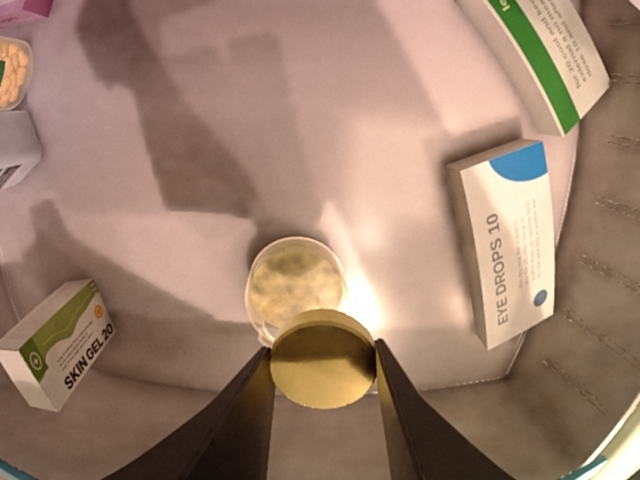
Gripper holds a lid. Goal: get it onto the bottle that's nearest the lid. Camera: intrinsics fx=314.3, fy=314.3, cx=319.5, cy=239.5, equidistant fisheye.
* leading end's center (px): (323, 354)
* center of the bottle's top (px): (297, 332)
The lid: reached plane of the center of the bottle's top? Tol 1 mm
no
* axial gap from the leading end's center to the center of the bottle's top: 12 mm
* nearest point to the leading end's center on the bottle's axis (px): (297, 352)
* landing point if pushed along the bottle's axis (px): (321, 334)
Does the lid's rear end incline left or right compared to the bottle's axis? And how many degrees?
left, 6°
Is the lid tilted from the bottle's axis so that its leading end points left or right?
right
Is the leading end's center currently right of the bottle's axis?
yes
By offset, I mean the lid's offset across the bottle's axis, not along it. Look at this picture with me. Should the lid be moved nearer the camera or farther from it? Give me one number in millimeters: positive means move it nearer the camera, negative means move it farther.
+2 mm
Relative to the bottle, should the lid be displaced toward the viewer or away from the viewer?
Toward the viewer
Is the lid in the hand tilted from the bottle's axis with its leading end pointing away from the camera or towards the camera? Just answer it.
away
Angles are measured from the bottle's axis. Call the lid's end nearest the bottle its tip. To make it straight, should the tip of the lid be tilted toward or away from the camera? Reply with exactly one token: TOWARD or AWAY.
TOWARD
